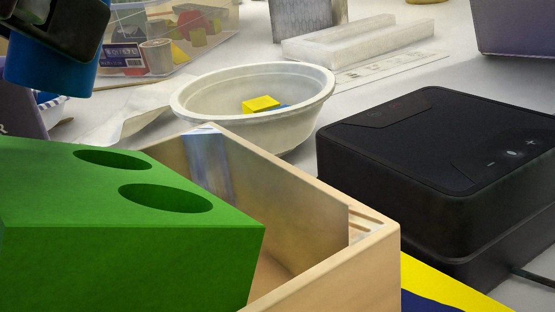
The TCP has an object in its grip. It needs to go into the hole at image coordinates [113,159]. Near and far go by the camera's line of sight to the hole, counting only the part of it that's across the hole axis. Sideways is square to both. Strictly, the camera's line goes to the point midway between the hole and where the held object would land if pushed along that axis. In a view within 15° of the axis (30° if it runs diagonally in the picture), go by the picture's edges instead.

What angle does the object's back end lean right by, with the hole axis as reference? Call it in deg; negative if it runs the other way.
1
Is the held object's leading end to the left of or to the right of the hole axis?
left
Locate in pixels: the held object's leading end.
(48, 89)
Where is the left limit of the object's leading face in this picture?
(2, 78)
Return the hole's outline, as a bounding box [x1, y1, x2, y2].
[72, 149, 152, 170]
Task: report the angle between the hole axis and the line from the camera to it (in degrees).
78
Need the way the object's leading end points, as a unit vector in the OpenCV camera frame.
[-0.25, 0.96, 0.11]
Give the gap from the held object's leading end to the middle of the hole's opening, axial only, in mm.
22.1
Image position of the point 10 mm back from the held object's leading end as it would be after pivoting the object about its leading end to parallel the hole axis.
(53, 62)
